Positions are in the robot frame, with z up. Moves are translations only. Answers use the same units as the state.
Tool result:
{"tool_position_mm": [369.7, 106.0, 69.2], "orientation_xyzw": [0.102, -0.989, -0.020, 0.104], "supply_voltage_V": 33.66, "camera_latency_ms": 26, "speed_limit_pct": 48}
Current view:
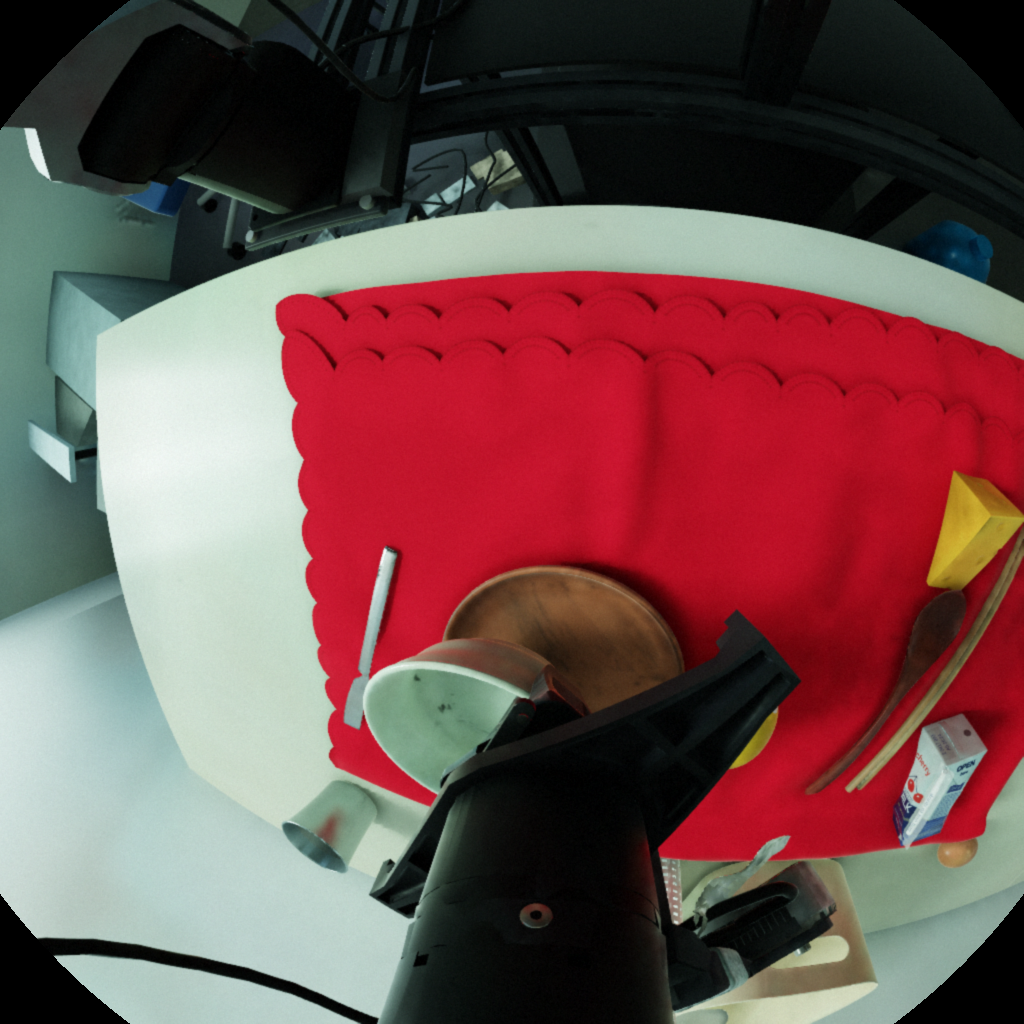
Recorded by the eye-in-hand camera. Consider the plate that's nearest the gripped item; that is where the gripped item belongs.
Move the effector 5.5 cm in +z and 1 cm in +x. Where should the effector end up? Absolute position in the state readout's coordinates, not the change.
[379.7, 106.0, 124.2]
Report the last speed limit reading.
48%
